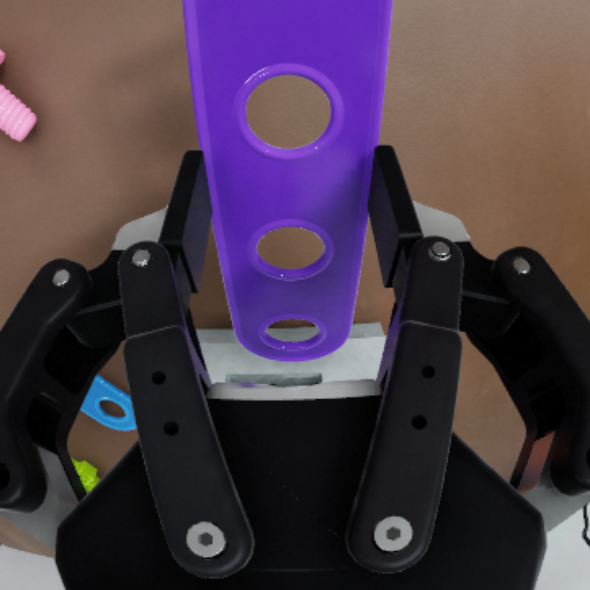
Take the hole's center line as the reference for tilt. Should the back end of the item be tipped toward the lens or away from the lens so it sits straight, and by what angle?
Toward the lens, 4°
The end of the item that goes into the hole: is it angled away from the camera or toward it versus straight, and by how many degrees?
Toward the camera, 4°
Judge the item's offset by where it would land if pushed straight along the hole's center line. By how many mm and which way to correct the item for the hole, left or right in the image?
11.3 mm left
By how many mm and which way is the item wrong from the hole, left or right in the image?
11.3 mm right
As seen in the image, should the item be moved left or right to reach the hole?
Left
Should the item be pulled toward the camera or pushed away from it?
pulled
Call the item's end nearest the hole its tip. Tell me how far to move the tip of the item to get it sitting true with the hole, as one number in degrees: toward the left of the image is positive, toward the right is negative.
-2°
